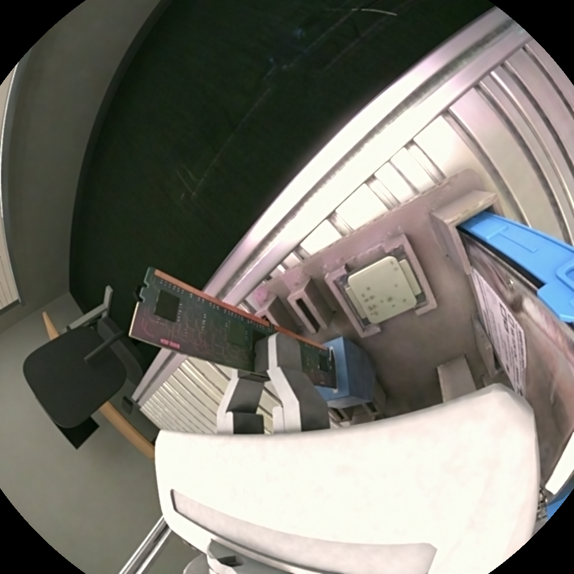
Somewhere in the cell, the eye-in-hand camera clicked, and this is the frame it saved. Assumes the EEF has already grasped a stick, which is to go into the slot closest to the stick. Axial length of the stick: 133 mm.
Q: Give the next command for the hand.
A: Tilt the stick's back end 4 deg toward the top of the picture and 3 deg to the far side, pivoting on its leading end. Then guide it straight in.

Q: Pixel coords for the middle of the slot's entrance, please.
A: [333, 368]

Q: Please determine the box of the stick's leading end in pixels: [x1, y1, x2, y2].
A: [327, 348, 334, 388]

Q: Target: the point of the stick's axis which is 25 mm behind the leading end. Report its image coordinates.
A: [311, 362]

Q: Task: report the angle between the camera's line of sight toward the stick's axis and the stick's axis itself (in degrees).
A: 32

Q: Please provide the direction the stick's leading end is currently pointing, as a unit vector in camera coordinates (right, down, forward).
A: [0.65, 0.40, 0.64]

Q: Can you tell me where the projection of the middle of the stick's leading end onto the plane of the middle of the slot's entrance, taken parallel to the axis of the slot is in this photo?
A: [333, 368]

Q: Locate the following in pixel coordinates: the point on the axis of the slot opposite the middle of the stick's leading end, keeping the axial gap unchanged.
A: [331, 367]
